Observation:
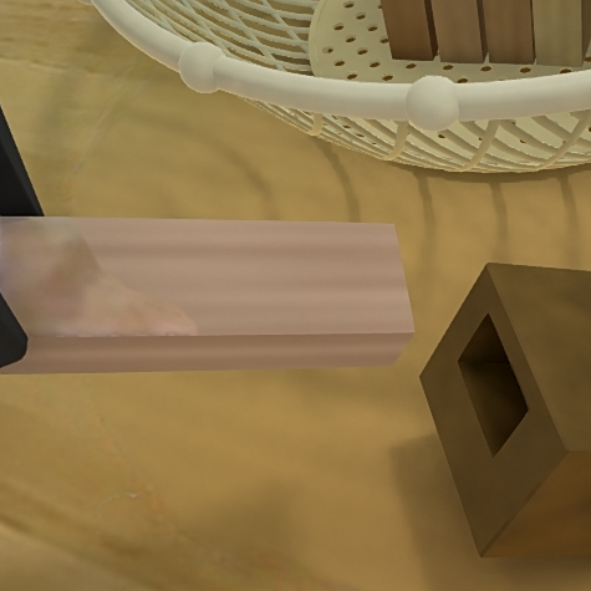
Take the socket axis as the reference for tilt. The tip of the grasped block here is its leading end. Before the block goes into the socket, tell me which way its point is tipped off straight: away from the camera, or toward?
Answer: Toward
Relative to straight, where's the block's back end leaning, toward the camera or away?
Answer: It's leaning away from the camera.
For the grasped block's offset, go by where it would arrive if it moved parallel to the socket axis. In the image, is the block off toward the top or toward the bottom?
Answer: Top
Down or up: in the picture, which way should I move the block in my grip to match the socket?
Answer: down
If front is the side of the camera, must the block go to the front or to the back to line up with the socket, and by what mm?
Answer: To the back, 4.6 mm.
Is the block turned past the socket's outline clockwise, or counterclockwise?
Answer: clockwise
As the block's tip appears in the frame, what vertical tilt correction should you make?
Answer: Tip tilted down
